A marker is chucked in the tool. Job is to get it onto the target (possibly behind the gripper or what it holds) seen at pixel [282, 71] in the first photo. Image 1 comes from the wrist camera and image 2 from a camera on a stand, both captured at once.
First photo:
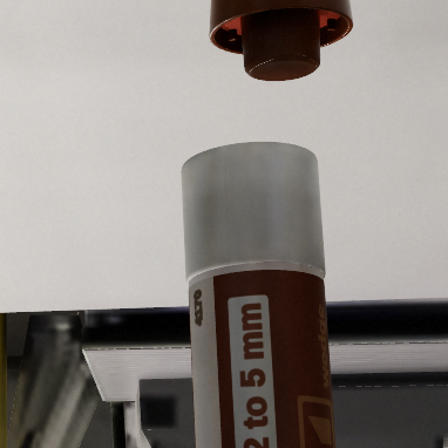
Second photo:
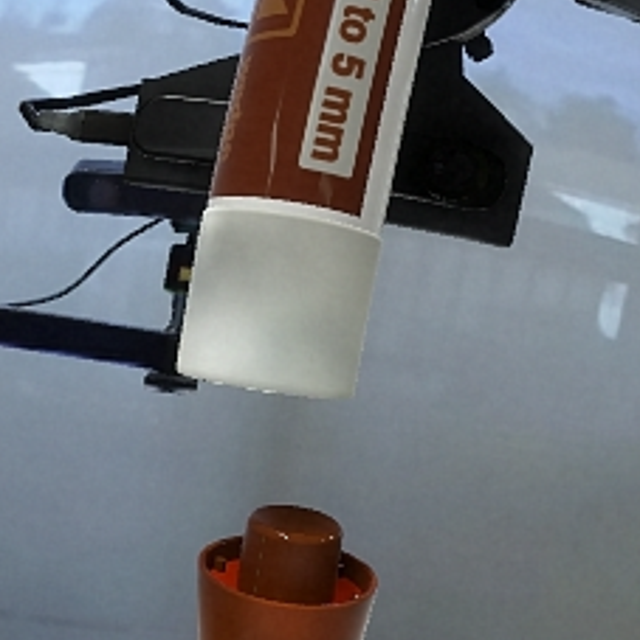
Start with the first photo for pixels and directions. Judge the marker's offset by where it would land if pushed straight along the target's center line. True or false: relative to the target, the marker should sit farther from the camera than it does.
True
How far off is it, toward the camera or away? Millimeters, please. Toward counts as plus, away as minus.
+2 mm
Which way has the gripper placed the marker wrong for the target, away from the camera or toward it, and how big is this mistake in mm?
Toward the camera, 2 mm.
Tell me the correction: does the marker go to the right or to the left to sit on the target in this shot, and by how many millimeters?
To the right, 5 millimeters
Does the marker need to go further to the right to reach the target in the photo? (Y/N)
Y
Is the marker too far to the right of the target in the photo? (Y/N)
N
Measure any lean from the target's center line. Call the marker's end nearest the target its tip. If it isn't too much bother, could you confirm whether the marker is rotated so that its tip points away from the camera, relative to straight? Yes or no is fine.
Yes
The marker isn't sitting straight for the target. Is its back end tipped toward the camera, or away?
Toward
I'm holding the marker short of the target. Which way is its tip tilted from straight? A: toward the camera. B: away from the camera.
B
